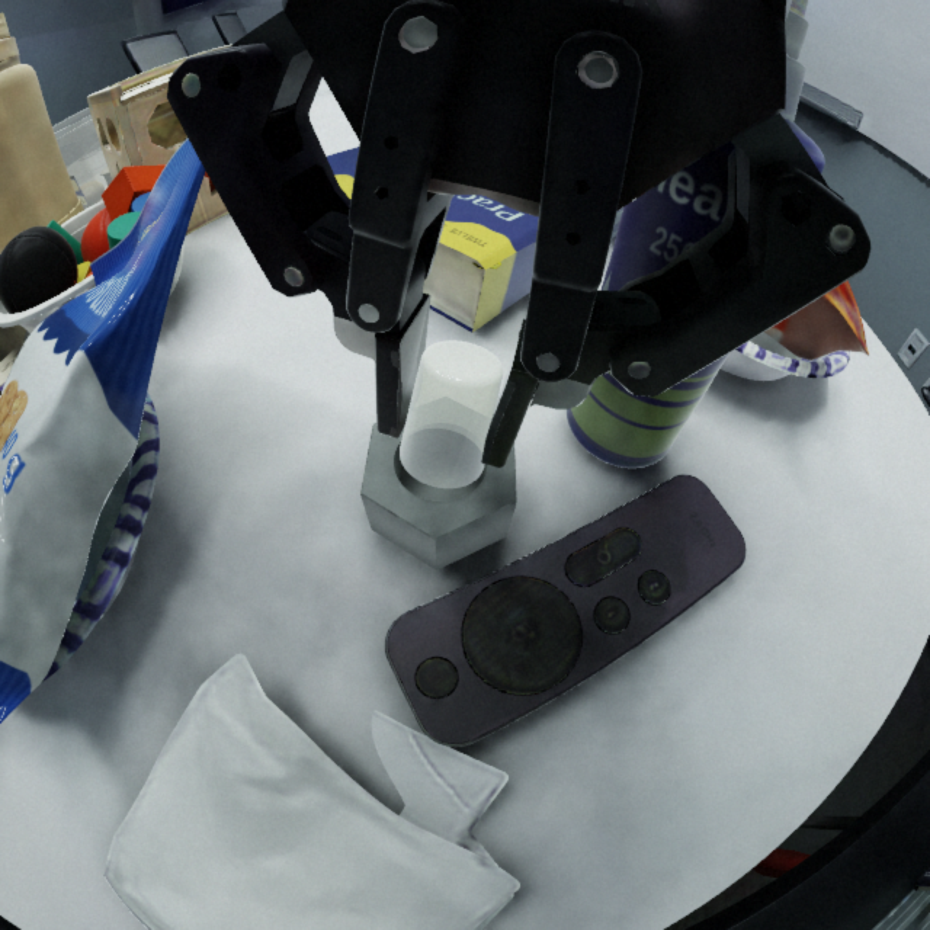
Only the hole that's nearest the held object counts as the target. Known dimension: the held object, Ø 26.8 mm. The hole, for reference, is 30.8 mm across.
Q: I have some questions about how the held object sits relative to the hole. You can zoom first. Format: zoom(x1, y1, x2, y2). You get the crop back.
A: zoom(330, 300, 560, 530)
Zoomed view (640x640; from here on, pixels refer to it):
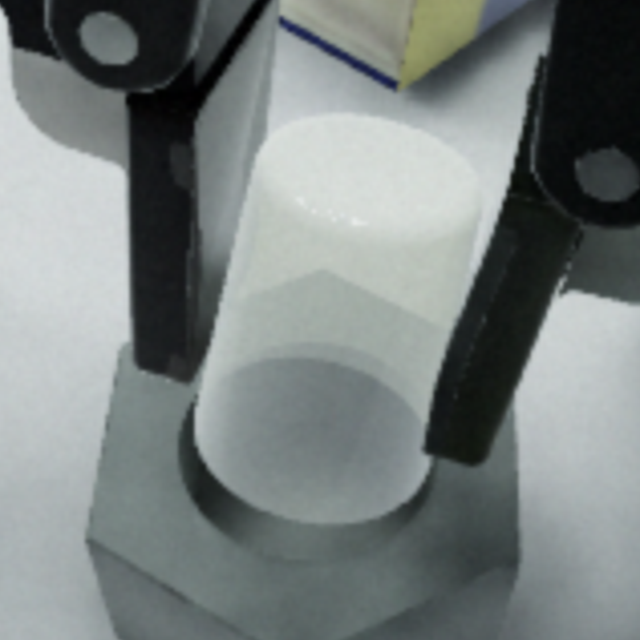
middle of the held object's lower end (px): (313, 435)
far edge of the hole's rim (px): (309, 342)
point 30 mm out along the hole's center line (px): (309, 275)
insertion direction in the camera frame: [-0.04, 0.55, 0.84]
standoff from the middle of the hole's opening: 6 mm
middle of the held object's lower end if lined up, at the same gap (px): (309, 414)
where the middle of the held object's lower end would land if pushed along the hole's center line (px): (313, 465)
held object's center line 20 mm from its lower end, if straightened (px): (314, 322)

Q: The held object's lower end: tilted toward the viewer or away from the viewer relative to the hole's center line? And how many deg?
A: 12 degrees toward

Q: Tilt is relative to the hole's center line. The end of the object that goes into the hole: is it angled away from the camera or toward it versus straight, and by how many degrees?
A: Toward the camera, 12°

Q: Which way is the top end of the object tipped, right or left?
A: It's tipped right.

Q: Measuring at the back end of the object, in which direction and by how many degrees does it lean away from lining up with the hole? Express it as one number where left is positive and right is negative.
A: -9°

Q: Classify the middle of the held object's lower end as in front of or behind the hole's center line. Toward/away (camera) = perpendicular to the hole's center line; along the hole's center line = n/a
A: in front

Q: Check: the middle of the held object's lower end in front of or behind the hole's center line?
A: in front
